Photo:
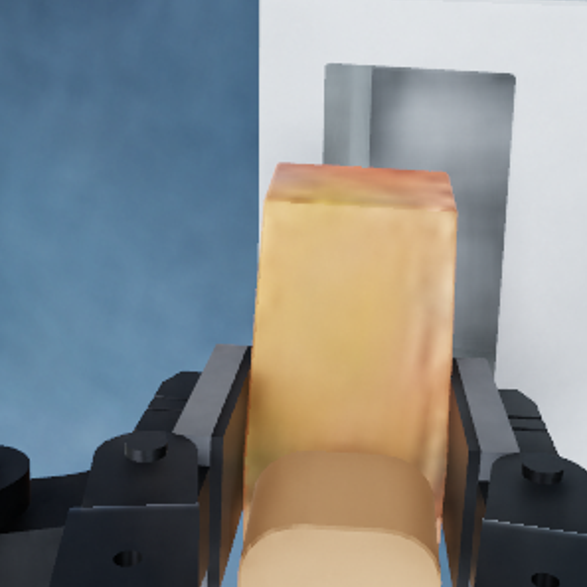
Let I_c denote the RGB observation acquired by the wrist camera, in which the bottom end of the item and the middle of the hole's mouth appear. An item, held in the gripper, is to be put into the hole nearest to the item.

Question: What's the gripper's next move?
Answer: Tilt the item's back end 14.8° left and 6.2° toward the top of the picture, pivoting on its leading end. Twist it 2.3° counterclockwise, as seen from its back end. Shift the item 9 mm right and 14 mm toward the top of the picture. Then guide it straight in.

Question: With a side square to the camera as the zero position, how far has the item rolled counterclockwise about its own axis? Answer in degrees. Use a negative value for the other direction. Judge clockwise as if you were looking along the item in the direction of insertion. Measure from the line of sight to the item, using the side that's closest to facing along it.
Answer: -0.3
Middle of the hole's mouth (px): (410, 245)
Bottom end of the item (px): (353, 324)
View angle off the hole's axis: 20.0°
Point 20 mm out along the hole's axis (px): (383, 275)
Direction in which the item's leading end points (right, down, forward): [0.01, -0.35, 0.94]
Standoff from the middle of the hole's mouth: 9 mm
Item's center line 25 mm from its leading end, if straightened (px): (310, 376)
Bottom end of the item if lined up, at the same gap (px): (399, 257)
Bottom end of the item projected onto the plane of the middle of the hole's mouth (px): (365, 309)
